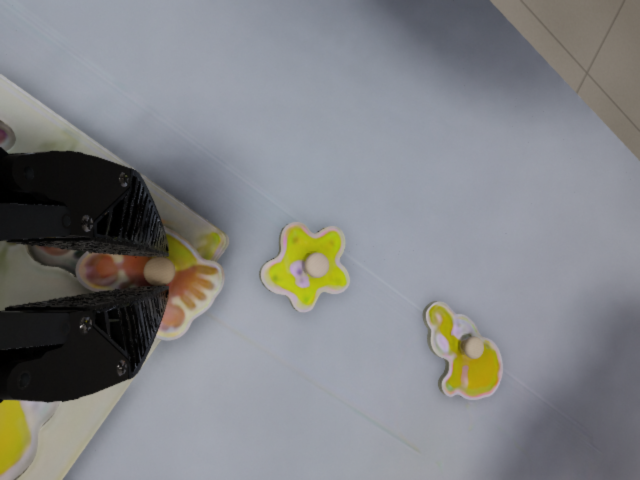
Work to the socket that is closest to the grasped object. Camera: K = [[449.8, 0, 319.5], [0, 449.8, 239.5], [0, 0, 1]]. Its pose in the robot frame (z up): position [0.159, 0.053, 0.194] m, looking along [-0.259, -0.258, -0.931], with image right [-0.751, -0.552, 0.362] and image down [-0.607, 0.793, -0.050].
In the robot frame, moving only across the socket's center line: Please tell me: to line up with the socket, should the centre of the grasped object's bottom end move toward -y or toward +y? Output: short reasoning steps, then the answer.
Move to the right ≈ -19.6 mm, along [-0.81, -0.59, 0.00]
Move toward the bottom of the picture ≈ -12.8 mm, along [-0.59, 0.81, 0.00]
y: -19.6 × -0.59 + -12.8 × 0.81 = 1.2 mm
Answer: +y
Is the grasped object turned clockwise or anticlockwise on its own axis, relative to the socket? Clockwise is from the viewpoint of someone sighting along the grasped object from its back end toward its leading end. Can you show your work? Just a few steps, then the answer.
Across its leading end, its midline runs from (120, 311) to (185, 237)
Matched to the socket, that would run from (122, 312) to (183, 236)
So it's rolled about 2° clockwise
Answer: Clockwise
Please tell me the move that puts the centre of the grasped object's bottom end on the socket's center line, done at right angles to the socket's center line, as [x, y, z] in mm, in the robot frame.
[23.4, 1.3, 0.0]
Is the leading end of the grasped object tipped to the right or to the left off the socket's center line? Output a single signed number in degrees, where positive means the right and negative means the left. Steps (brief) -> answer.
Leading end at (153, 273)
10 mm back along its center line: (154, 274)
If it were straight, that would be at (154, 274)
The difference has a component of 0.0 px to the right
At about 2.41 px/mm, that's 0.0 / 2.41 = 0.0 mm
Its back end leans asin(0.0 / 10) = 0° that way
Answer: 0
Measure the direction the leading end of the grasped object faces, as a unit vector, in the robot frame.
[0.00, 0.00, -1.00]
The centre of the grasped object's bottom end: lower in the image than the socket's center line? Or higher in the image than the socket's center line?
Lower
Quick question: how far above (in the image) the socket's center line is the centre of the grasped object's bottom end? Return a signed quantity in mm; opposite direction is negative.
-12.8
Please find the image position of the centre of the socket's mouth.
(108, 245)
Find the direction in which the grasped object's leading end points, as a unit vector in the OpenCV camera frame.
[-0.36, 0.05, 0.93]
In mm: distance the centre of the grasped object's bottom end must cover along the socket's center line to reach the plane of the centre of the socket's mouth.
Unclear when looking along the axis: about 0 to 6 mm. A look from the side would settle it.
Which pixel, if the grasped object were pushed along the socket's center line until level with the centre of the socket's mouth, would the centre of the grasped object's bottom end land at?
(153, 273)
